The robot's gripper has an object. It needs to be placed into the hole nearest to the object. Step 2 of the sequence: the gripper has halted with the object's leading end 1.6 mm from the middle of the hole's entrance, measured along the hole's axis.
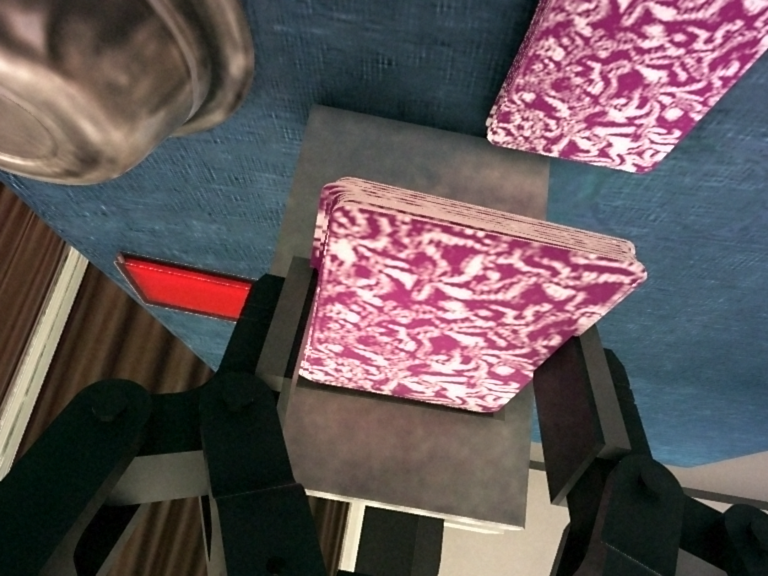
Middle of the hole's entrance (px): (392,386)
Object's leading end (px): (393,387)
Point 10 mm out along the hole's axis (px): (396,379)
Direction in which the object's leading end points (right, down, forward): [-0.18, 0.47, 0.86]
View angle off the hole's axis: 14°
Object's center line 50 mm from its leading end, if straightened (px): (421,342)
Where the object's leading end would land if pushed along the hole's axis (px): (393,388)

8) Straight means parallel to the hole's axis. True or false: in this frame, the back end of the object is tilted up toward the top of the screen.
True

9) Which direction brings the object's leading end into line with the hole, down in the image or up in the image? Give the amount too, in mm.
Up, 0.5 mm

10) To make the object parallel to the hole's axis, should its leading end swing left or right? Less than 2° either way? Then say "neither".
Right

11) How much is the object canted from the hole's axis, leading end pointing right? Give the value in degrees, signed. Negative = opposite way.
-4
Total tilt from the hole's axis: 9°
